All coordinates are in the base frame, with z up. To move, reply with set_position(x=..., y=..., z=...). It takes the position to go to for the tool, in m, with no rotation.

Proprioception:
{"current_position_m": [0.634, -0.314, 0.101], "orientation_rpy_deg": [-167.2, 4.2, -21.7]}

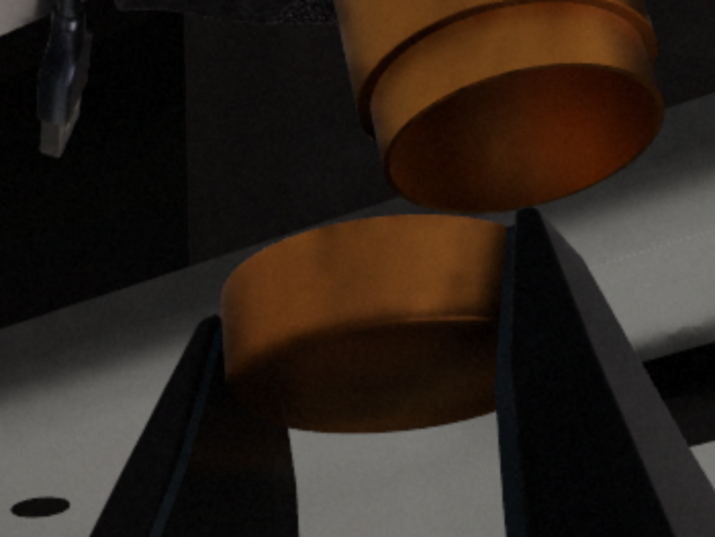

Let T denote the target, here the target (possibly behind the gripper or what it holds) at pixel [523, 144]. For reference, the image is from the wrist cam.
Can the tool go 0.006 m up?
set_position(x=0.634, y=-0.314, z=0.107)

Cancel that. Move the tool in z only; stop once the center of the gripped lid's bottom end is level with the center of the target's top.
set_position(x=0.634, y=-0.314, z=0.087)
